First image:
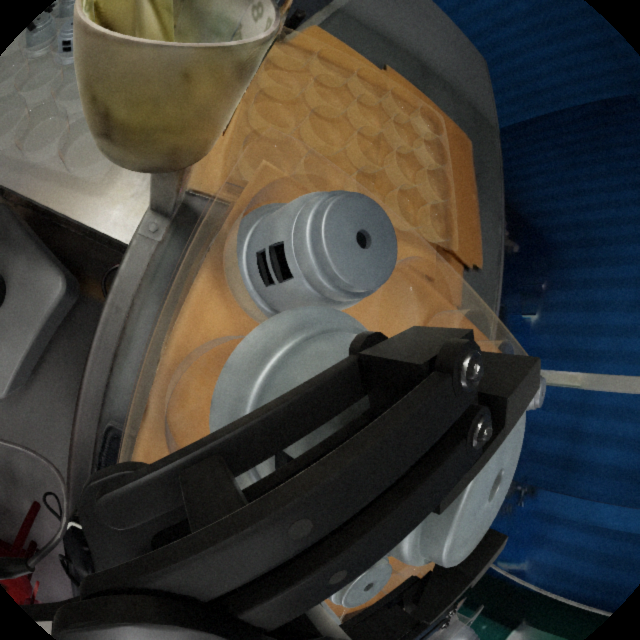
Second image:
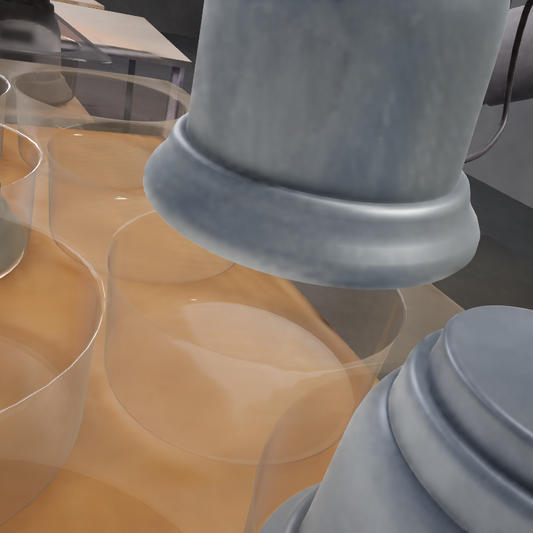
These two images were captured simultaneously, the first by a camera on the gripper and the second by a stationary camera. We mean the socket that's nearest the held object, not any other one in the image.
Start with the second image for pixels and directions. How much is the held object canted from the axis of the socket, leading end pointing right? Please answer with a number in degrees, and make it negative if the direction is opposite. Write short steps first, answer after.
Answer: Leading end at (310, 200)
50 mm back along its center line: (353, 7)
If it were straight, that would be at (363, 9)
The difference has a component of 10.4 px left
At about 4.21 px/mm, that's 10.4 / 4.21 = 2.5 mm
Its tail end leans asin(2.5 / 50) = 3° that way, so its leading end points right
Answer: 3
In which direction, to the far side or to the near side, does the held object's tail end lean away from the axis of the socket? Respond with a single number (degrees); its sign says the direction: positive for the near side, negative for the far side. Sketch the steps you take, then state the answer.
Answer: If it were straight, the held object would be seen about 70° from end-on
It's seen about 68° from end-on
Its tail end leans 70 - 68 = 2° to the near side, so its leading end points to the far side
Answer: 2
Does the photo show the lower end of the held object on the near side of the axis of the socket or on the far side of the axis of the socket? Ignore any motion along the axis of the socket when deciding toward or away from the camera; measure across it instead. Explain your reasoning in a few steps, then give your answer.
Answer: The second image: leading end at (310, 200), socket at (260, 269)
The first image: leading end at (311, 411), socket at (258, 428)
Let g be the gap along the axis, d the offset away from the second image's camera, and s the offset to the right in the second image
s ≈ 9.4 mm
In the second image it looks 22.2 mm out along the axis: 0.88 g + 0.47 d - 0.01 s = 22.2
In the first image it looks -21.0 mm across the axis (down is positive): 0.99 d - 0.14 s = -21.0
Solving: g = 36.0 mm, d = -19.9 mm
Answer: Near side
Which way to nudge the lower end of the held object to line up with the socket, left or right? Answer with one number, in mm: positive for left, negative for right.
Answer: 9.4
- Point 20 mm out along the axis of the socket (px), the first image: (273, 441)
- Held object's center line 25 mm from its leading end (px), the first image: (350, 429)
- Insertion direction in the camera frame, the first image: [-0.54, -0.01, 0.84]
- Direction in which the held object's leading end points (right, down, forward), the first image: [-0.60, -0.03, 0.80]
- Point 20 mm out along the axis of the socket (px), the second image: (273, 216)
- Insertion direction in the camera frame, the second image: [-0.22, 0.86, 0.46]
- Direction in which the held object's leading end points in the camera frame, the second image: [-0.16, 0.85, 0.50]
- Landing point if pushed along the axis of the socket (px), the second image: (280, 305)
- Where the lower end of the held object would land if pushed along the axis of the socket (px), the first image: (277, 393)
